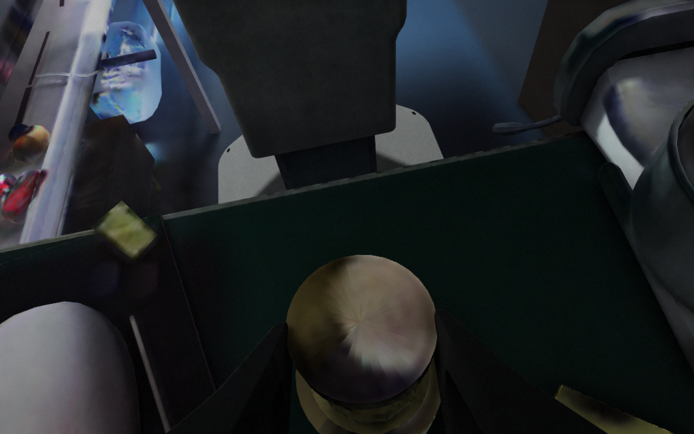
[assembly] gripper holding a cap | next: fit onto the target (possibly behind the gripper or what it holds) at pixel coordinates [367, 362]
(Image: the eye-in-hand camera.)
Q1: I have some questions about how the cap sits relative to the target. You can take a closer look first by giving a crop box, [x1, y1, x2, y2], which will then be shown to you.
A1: [280, 204, 510, 434]
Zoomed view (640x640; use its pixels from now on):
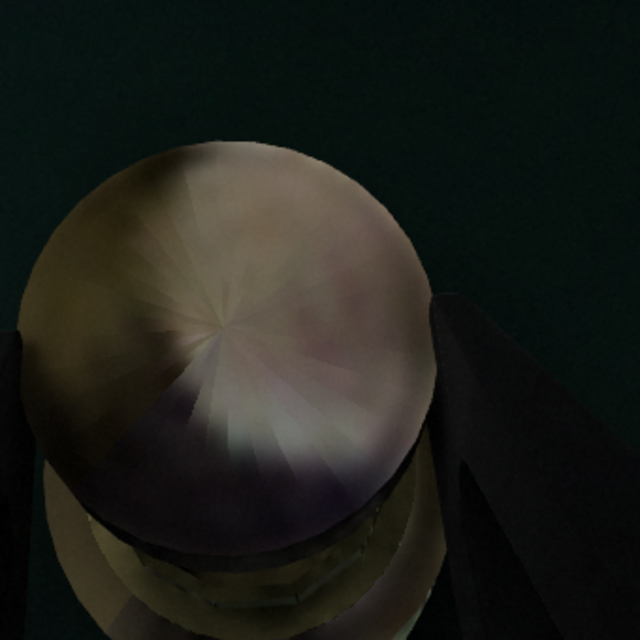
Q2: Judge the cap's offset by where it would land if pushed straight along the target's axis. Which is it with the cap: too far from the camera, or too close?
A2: Too far from the camera, 2.2 mm.
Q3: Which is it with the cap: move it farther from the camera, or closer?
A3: Move it closer to the camera, 2.2 mm.
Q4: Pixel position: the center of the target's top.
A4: [244, 441]
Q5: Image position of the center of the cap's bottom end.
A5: [229, 357]
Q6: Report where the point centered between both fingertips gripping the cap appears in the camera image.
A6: [225, 362]
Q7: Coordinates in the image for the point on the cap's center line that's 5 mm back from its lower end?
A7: [226, 340]
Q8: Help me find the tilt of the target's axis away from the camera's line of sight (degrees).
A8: 15 deg
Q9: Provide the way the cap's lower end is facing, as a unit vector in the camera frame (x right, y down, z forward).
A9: [0.10, 0.55, 0.83]
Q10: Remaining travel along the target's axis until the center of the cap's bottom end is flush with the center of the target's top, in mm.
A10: 22.8 mm
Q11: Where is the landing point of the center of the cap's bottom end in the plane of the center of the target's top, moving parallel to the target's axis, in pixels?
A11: [243, 421]
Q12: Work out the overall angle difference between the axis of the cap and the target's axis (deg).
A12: 0 deg
